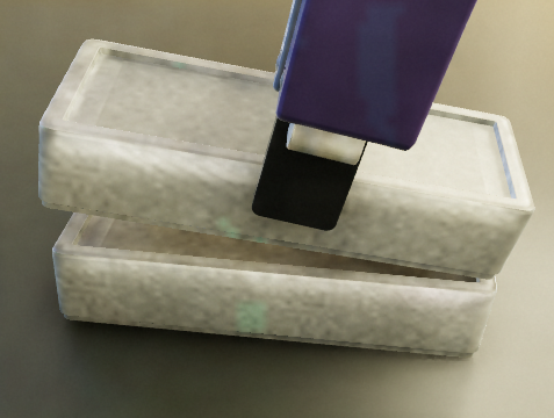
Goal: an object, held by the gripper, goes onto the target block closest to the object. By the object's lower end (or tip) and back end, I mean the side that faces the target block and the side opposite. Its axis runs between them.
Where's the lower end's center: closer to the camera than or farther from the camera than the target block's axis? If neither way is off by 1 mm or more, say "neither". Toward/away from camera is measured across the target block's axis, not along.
closer

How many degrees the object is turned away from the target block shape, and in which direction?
4° counterclockwise

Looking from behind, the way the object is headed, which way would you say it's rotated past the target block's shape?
Counterclockwise.

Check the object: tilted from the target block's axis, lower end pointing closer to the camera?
no

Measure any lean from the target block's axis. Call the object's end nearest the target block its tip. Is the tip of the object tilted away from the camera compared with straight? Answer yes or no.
yes

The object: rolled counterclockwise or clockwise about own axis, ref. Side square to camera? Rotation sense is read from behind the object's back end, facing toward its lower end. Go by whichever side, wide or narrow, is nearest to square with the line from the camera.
counterclockwise

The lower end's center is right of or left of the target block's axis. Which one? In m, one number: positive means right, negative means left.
-0.0012

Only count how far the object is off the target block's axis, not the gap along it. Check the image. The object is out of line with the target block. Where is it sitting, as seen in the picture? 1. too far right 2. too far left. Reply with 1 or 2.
2
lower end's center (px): [281, 197]
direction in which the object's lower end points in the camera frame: [-0.22, 0.78, 0.59]
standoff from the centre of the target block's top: 0.0112 m
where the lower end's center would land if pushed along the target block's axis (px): [280, 229]
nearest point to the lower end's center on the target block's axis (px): [286, 193]
